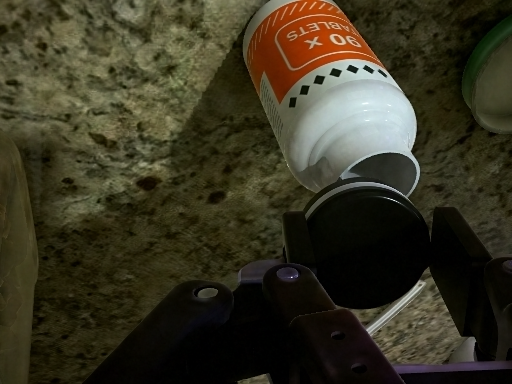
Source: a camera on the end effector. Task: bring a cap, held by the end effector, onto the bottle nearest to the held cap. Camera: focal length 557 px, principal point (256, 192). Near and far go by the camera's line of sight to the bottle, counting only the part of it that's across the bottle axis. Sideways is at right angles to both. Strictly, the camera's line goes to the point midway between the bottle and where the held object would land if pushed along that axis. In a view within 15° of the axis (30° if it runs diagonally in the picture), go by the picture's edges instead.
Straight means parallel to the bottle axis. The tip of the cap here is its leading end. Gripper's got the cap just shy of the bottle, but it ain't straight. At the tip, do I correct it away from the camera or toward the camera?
Toward
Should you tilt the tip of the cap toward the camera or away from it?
toward
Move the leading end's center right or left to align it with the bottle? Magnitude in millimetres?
Right, 13.3 mm
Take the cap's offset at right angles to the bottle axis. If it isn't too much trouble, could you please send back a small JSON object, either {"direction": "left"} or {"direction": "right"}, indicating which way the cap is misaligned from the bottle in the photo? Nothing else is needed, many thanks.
{"direction": "left"}
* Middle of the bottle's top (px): (376, 185)
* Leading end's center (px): (356, 235)
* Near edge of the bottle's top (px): (362, 156)
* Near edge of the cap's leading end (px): (328, 184)
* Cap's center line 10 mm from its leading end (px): (363, 248)
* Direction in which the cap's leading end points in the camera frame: [-0.03, -0.32, 0.95]
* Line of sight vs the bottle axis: 50°
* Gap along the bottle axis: 15.8 mm
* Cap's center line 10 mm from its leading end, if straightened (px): (368, 258)
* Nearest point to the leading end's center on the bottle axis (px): (394, 218)
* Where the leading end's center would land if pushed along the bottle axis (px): (340, 201)
